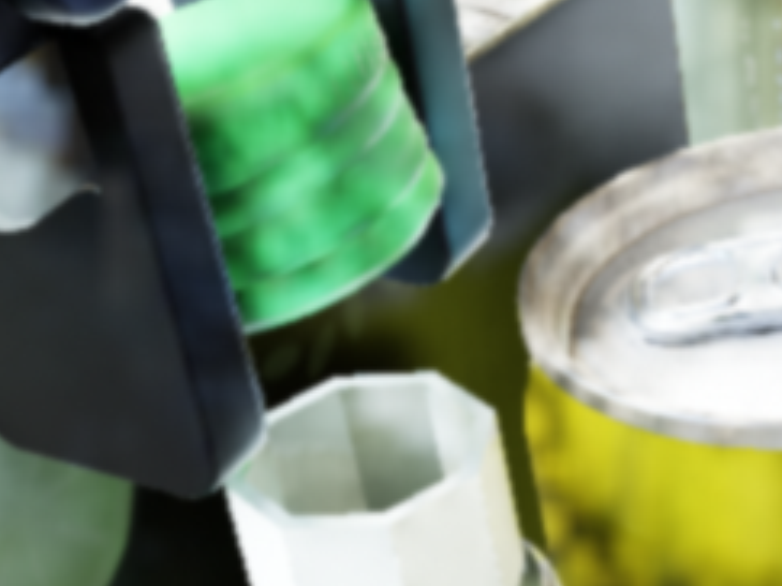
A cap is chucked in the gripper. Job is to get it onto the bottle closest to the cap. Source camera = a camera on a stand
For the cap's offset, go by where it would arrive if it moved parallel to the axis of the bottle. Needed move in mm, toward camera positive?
6 mm
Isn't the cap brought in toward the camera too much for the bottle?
No
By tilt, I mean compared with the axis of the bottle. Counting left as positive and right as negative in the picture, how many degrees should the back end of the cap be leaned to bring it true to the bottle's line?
-9°
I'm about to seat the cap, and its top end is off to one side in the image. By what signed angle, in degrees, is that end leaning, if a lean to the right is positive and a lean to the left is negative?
-9°
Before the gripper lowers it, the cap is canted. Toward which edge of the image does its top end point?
Left
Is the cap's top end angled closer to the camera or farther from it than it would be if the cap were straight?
It's angled farther from the camera.
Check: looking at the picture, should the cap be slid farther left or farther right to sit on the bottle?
Farther right
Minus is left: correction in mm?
2 mm
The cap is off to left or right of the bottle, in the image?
Left
